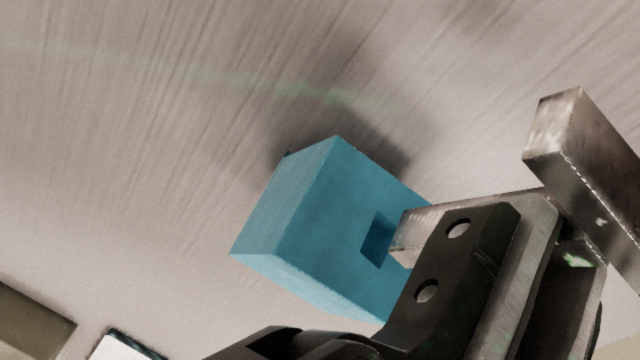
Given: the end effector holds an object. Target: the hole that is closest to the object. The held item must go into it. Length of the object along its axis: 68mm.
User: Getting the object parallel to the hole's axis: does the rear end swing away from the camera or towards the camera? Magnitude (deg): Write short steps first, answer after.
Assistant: If it were straight, the object would be seen about 34° from end-on
It's seen about 39° from end-on
Its rear end leans 39 - 34 = 5° away from the camera, so its leading end points towards the camera
Answer: Towards, 5 deg
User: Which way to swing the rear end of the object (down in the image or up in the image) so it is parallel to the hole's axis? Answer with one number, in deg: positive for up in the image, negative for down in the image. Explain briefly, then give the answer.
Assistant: Leading end at (404, 239)
50 mm back along its center line: (563, 226)
If it were straight, that would be at (550, 232)
The difference has a component of 5.9 px up in the image
At about 5.16 px/mm, that's 5.9 / 5.16 = 1.1 mm
Its rear end leans asin(1.1 / 50) = 1° that way, so its leading end points down in the image
Answer: -1
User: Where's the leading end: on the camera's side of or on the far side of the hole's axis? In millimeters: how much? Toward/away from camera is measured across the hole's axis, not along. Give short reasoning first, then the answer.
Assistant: Leading end at (404, 239), hole at (378, 239)
Gap along the axis ≈ 21.6 mm
Pushed straight in, it lands at (364, 240)
Its miss has a component of 13.9 px towards the camera
Scale that way ≈ 2.74 px/mm
Offset = 13.9 / 2.74 = 5.1 mm
Answer: Camera's side, 5.1 mm
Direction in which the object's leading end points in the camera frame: [-0.50, 0.14, 0.86]
